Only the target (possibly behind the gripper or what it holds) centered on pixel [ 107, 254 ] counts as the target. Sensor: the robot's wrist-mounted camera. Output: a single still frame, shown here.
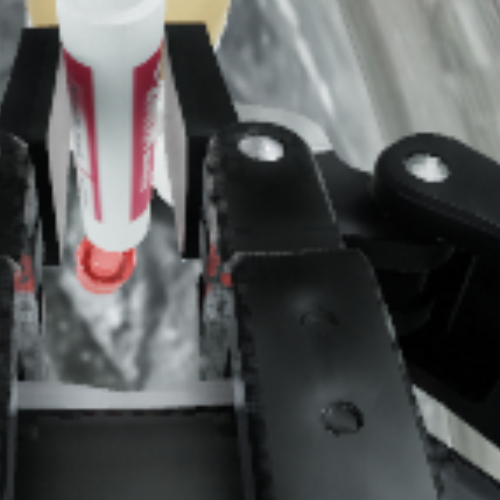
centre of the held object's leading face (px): (116, 223)
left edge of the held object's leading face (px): (84, 224)
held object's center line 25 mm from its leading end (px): (115, 181)
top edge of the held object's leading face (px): (115, 194)
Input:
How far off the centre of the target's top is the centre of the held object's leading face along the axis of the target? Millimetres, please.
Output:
Can't tell exactly when looking along the axis: probably 12 to 34 mm. A side view would settle it.
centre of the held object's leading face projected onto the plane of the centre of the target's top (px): (107, 247)
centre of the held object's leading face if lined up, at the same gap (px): (116, 231)
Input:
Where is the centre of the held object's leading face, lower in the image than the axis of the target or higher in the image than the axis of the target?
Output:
higher
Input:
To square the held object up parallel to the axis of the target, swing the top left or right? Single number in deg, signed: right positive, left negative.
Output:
+5
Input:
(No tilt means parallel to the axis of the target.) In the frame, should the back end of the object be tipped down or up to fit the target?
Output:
down
